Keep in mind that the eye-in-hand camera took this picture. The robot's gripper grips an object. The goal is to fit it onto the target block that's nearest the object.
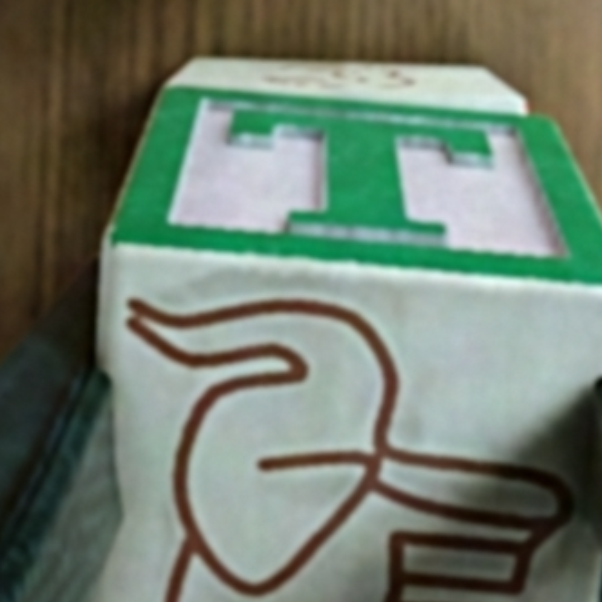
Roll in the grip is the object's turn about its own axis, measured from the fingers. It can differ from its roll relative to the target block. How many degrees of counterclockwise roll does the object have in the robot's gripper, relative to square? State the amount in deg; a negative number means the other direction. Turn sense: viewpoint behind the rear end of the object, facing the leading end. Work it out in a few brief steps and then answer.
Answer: Across its leading end, its midline runs from [149, 267] to [533, 301]
Square in the fingers, that would run from [149, 287] to [534, 281]
So it's rolled about 6° clockwise
Answer: -6

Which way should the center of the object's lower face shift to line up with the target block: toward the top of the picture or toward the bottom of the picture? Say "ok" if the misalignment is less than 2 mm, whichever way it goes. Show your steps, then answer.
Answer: Leading end at [340, 284], target block at [337, 279]
Gap along the axis ≈ 5.4 mm
Pushed straight on, it lands at [339, 268]
Its miss has a component of 10.6 px toward the top of the picture
Scale that way ≈ 12.6 px/mm
Offset = 10.6 / 12.6 = 0.8 mm
Answer: ok

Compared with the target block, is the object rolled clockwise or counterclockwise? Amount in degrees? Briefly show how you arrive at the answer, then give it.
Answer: Across its leading end, its midline runs from [149, 267] to [533, 301]
Matched to the target block, that would run from [148, 277] to [534, 292]
So it's rolled about 3° clockwise
Answer: 3 degrees clockwise

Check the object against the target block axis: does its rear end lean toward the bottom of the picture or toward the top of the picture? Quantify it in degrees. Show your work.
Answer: Leading end at [340, 284]
20 mm back along its center line: [344, 423]
If it were straight, that would be at [346, 361]
The difference has a component of 64.5 px toward the bottom of the picture
At about 16.25 px/mm, that's 64.5 / 16.25 = 4.0 mm
Its rear end leans asin(4.0 / 20) = 12° that way, so its leading end points toward the top of the picture
Answer: 12 degrees down

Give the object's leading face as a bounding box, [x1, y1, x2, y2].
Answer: [137, 79, 554, 481]

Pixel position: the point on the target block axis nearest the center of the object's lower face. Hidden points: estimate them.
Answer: [338, 295]

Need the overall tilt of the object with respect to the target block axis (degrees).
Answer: 11
